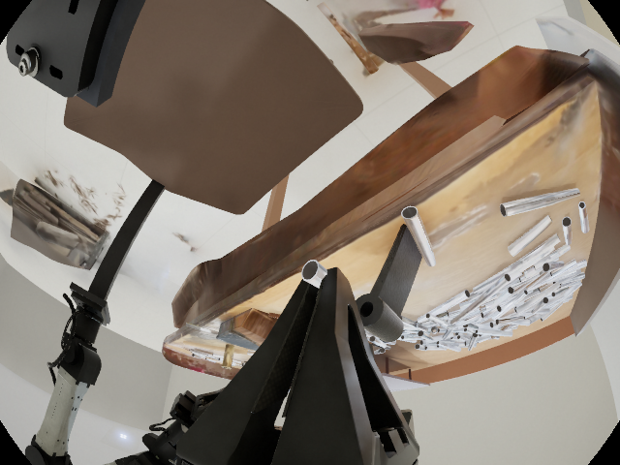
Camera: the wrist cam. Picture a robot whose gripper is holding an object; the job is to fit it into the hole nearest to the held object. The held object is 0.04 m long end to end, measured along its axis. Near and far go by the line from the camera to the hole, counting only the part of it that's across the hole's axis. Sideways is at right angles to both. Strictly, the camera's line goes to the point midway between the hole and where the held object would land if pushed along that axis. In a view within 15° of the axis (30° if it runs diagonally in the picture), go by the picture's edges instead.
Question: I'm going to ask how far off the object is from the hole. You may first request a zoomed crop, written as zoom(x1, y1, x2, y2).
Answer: zoom(320, 250, 420, 350)
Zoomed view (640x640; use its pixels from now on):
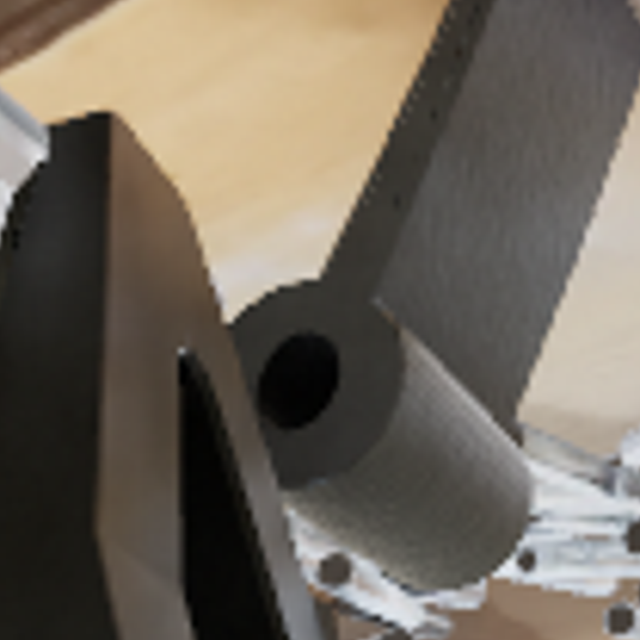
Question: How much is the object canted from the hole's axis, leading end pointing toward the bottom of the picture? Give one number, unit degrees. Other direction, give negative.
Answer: -2
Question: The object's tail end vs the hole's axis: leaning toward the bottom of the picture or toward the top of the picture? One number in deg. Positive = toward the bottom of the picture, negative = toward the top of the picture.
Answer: 2
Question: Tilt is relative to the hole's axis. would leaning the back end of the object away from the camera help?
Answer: yes
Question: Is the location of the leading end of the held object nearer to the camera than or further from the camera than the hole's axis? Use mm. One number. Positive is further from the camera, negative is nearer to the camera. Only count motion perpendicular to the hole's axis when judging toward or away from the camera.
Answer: 5
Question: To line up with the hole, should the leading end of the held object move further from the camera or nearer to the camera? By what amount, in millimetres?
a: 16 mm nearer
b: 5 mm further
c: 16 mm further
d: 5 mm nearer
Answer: d
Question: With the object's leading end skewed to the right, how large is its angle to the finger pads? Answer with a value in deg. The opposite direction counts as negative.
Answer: 0
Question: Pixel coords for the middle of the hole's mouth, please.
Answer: x=297, y=381
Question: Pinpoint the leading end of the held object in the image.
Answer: x=194, y=311
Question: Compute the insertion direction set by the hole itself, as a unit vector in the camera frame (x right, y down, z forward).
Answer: [0.57, 0.56, 0.61]
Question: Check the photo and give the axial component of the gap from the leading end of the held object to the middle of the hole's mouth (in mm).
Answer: 11 mm
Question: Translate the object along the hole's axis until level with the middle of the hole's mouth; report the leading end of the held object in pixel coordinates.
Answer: x=252, y=358
